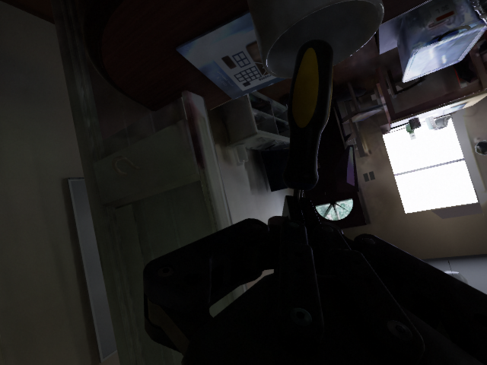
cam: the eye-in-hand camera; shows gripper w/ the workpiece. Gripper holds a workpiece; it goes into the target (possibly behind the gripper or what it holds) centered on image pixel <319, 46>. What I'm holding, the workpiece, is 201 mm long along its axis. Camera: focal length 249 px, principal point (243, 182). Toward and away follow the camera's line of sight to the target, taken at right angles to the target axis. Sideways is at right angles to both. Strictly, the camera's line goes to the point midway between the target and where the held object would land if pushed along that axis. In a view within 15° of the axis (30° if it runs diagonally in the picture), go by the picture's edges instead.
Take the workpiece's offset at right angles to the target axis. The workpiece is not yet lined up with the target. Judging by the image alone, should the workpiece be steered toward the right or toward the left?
Toward the right

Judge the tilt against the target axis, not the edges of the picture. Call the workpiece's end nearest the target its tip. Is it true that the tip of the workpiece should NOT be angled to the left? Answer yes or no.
no

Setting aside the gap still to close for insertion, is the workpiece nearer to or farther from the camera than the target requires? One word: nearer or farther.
nearer

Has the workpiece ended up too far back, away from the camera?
No
